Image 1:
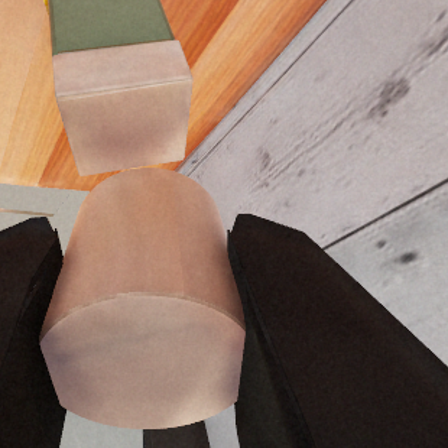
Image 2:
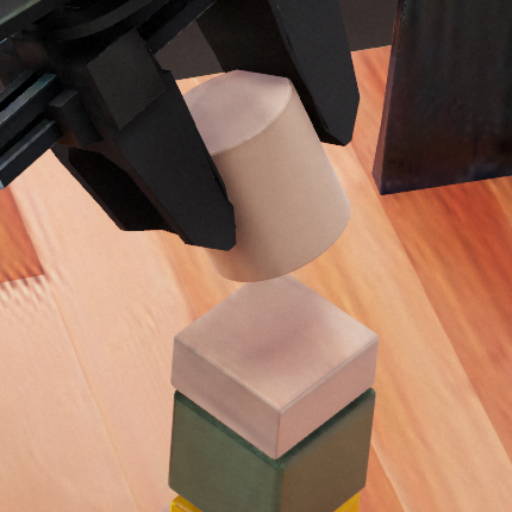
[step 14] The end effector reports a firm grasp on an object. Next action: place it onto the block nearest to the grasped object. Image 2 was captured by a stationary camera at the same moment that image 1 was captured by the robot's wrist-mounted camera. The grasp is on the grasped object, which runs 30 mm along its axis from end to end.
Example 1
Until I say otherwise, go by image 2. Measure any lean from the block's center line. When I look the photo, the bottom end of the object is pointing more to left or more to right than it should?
right

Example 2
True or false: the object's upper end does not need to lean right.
false

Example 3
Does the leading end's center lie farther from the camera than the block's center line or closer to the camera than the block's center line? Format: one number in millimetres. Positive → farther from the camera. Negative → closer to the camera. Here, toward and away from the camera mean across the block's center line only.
0.2

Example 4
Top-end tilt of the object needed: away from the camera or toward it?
The top end needs tilting 9.4° toward the camera.

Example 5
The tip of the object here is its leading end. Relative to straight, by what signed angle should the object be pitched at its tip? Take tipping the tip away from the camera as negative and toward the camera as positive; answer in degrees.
-9.4°
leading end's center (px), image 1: [149, 230]
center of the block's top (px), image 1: [130, 134]
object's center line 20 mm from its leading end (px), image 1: [148, 310]
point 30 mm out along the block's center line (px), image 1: [153, 246]
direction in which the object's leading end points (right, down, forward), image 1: [-0.01, -0.51, 0.86]
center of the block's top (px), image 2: [276, 334]
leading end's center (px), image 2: [281, 235]
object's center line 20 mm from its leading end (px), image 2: [241, 153]
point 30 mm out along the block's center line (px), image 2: [285, 224]
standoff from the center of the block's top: 26.6 mm
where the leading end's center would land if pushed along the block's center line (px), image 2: [273, 333]
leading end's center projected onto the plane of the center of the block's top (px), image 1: [128, 133]

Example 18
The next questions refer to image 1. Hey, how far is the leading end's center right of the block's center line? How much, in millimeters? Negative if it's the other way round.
-0.2

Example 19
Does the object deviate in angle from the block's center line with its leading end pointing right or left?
right

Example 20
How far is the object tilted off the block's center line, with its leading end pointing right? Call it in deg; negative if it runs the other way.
7.7
